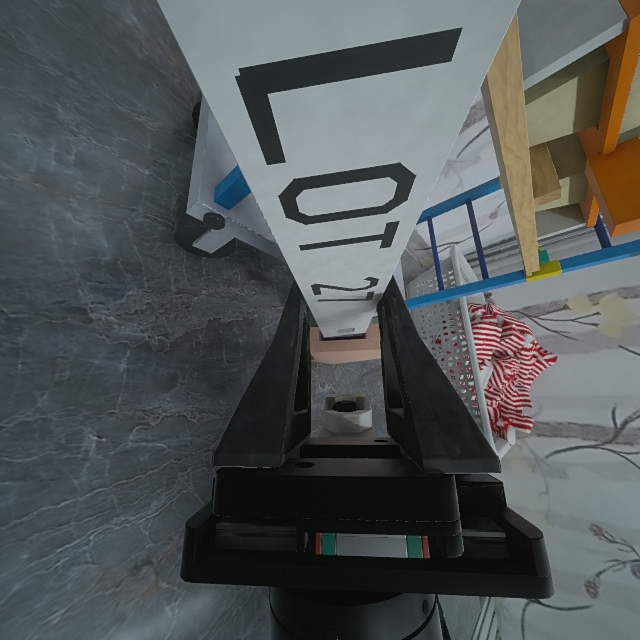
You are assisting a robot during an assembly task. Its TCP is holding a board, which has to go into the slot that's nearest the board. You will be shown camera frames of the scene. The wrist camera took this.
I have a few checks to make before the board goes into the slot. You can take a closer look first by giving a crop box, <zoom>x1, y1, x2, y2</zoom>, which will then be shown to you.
<zoom>280, 240, 410, 370</zoom>
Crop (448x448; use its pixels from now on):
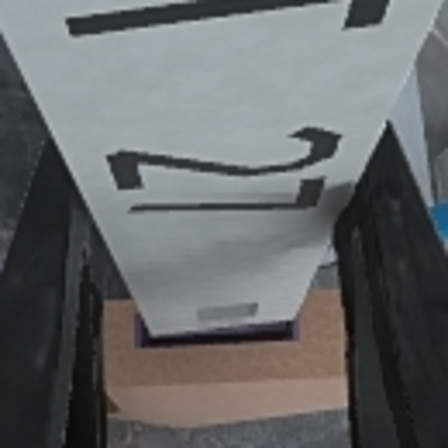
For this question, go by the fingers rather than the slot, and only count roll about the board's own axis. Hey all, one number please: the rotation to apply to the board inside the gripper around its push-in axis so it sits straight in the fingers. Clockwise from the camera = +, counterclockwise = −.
5°
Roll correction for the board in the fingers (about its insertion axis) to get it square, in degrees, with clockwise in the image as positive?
5°
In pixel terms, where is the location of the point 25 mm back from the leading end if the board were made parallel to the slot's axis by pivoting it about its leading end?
(218, 288)
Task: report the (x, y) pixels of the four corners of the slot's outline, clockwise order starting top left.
(139, 314), (290, 306), (293, 340), (140, 347)
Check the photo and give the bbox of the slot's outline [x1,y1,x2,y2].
[139, 306, 293, 347]
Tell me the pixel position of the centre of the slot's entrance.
(215, 327)
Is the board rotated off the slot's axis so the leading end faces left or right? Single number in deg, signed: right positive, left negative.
-1
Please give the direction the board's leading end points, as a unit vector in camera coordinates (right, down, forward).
[0.09, 0.21, 0.97]
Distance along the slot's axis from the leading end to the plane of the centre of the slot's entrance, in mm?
Unclear when looking along the axis: roughly 6 to 30 mm. A look from the side would settle it.
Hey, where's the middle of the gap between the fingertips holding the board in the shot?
(216, 158)
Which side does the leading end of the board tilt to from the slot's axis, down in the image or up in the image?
up
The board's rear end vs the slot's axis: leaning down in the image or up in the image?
down
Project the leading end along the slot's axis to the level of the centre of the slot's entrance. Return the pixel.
(222, 327)
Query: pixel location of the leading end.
(221, 317)
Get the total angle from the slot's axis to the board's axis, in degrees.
5
